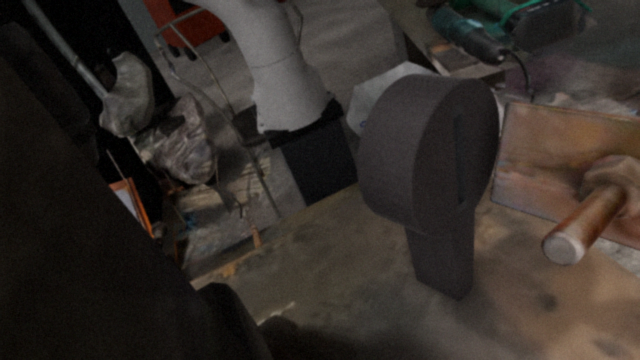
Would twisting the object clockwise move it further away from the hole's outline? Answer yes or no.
Yes

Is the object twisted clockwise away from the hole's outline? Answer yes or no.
Yes

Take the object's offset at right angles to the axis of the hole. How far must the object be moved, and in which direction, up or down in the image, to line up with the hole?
8 mm down

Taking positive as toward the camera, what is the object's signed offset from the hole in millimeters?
-2 mm

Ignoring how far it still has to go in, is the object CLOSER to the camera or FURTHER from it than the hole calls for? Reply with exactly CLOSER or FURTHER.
FURTHER

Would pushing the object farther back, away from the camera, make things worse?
Yes
